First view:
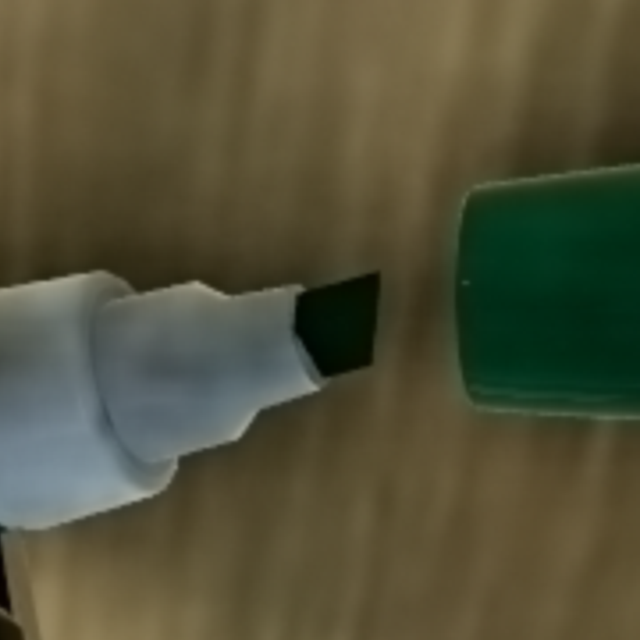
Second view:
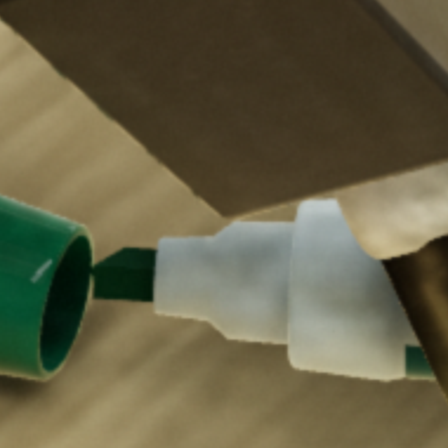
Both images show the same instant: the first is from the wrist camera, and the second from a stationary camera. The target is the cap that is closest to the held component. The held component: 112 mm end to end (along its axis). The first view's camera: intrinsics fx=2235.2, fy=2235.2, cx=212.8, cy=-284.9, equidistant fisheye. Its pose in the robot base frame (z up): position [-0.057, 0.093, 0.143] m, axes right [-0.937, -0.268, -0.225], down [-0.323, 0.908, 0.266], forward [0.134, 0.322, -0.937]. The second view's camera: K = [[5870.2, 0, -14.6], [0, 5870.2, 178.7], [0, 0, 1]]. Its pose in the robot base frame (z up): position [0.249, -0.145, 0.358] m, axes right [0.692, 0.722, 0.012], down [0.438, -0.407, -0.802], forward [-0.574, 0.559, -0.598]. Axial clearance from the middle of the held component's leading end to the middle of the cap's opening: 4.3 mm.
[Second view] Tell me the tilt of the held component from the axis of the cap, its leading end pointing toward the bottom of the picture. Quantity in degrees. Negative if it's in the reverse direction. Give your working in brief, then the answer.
Leading end at (94,275)
20 mm back along its center line: (303,288)
If it were straight, that would be at (292,327)
The difference has a component of 40.5 px toward the top of the picture
At about 10.59 px/mm, that's 40.5 / 10.59 = 3.8 mm
Its rear end leans asin(3.8 / 20) = 11° that way, so its leading end points toward the bottom of the picture
So: +11
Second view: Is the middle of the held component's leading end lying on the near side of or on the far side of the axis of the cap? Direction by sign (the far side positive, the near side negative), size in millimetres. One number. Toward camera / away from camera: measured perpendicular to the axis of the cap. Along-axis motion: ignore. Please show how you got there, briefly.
The second view: leading end at (94,275), cap at (65,303)
The first view: leading end at (387,303), cap at (472,297)
Let g be the gap along the axis, d the offset away from the second view's camera, and s the offset downward in the second view
s ≈ -3.2 mm
In the second view it looks 2.0 mm out along the axis: 0.96 g + 0.28 d = 2.0
In the first view it looks 5.6 mm out along the axis: 0.99 g - 0.14 d - 0.05 s = 5.6
Solving: g = 4.4 mm, d = -7.9 mm
So: -7.9
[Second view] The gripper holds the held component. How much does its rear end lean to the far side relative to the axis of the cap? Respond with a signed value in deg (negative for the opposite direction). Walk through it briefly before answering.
If it were straight, the held component would be seen about 74° from end-on
It's seen about 84° from end-on
Its rear end leans 84 - 74 = 10° to the far side, so its leading end points to the near side
So: +10
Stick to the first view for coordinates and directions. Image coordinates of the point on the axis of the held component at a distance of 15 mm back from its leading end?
(181,357)
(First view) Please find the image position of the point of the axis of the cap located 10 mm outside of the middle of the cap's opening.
(331,300)
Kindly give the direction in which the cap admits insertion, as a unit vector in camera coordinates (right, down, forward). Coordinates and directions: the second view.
[-0.93, -0.24, 0.29]
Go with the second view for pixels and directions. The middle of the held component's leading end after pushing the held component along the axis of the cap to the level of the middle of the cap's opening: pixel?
(52,264)
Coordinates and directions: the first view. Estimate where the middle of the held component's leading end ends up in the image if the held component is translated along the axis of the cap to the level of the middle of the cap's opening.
(452,302)
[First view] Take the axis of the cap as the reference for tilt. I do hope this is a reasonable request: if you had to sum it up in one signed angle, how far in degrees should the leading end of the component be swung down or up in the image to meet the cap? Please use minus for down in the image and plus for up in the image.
-14°
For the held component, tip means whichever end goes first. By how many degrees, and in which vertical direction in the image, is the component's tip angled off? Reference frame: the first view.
14° up
